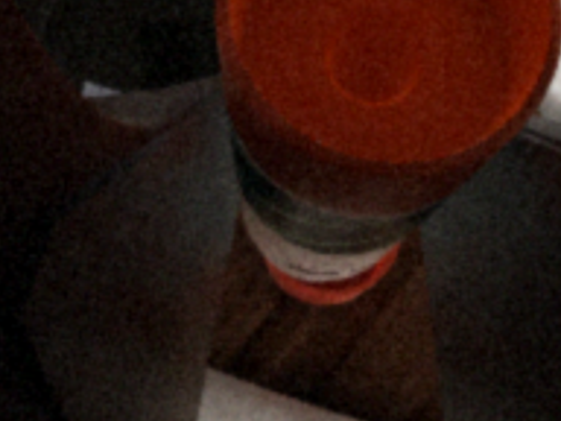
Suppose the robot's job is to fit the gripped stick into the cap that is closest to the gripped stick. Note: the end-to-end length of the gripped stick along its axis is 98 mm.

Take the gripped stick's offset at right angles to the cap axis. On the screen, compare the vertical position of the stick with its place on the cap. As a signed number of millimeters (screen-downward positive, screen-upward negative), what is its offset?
-1 mm
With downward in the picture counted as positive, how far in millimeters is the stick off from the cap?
-1 mm
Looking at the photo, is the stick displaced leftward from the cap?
Yes
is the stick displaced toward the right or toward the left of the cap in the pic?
toward the left
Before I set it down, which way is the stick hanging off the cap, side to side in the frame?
Left
